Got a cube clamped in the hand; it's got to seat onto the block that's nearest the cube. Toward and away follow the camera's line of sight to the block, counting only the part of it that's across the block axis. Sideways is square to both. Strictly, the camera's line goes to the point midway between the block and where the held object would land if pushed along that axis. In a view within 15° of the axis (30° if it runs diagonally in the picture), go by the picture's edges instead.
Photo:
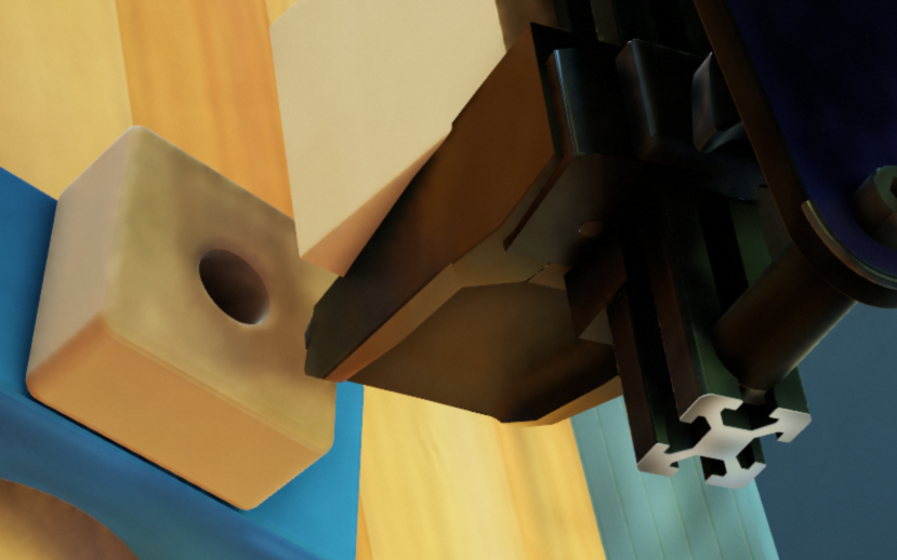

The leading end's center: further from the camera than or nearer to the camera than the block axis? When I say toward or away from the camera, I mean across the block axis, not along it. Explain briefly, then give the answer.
Leading end at [394, 190], block at [234, 281]
Gap along the axis ≈ 20.3 mm
Pushed straight on, it lands at [267, 297]
Its miss has a component of 14.7 px further from the camera
Scale that way ≈ 5.68 px/mm
Offset = 14.7 / 5.68 = 2.6 mm
Answer: further
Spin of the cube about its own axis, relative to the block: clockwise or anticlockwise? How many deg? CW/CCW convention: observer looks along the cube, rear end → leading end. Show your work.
Across its leading end, its midline runs from [282, 138] to [498, 239]
Matched to the block, that would run from [281, 117] to [500, 260]
So it's rolled about 11° anticlockwise
Answer: anticlockwise, 11 deg
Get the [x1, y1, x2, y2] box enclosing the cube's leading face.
[267, 26, 521, 355]
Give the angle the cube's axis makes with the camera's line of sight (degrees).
58 deg
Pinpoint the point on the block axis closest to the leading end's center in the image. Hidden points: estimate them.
[361, 173]
